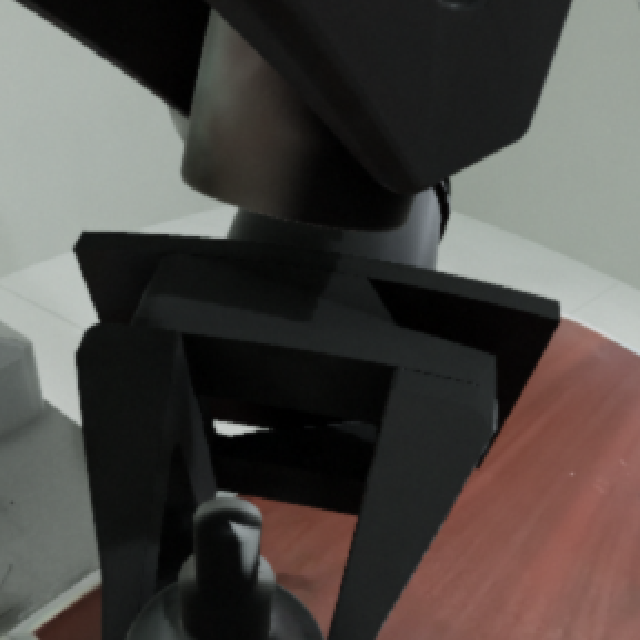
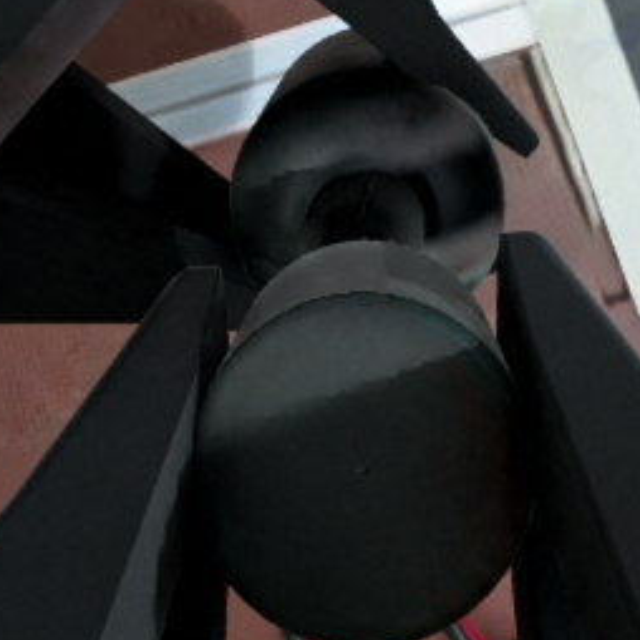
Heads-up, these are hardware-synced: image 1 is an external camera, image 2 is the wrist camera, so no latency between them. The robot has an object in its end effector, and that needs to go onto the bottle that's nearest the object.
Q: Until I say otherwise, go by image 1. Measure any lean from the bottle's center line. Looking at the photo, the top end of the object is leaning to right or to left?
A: right

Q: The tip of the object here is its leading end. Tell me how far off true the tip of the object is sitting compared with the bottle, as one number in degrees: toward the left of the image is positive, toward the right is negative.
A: 8°

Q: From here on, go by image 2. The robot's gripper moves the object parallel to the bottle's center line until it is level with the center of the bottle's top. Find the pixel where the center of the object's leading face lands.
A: (385, 234)

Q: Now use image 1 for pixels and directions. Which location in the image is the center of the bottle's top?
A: (227, 519)

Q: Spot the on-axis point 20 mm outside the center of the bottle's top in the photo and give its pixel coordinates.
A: (228, 388)

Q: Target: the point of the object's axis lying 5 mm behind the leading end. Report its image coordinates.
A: (306, 144)

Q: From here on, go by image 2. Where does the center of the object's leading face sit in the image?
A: (366, 375)

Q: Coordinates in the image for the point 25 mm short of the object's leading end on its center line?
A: (363, 458)

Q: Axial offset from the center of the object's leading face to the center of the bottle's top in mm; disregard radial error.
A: 42 mm

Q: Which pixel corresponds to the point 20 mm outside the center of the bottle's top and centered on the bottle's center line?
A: (343, 339)

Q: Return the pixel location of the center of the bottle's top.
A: (355, 276)

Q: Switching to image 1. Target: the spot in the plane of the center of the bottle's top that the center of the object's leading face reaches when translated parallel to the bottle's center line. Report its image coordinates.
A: (269, 523)

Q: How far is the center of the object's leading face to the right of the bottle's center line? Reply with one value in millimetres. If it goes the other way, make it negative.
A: 5

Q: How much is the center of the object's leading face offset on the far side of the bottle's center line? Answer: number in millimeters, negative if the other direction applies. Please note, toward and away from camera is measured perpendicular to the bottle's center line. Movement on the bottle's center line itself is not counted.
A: 0

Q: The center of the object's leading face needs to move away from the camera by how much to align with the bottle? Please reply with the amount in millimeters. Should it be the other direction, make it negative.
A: 0

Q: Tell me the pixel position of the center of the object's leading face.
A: (294, 195)

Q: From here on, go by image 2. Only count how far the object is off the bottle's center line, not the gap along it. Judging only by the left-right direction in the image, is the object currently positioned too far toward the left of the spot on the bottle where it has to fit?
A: No

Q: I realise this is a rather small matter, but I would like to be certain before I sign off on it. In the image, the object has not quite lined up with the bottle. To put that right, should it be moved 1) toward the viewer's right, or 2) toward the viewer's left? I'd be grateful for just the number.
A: 2
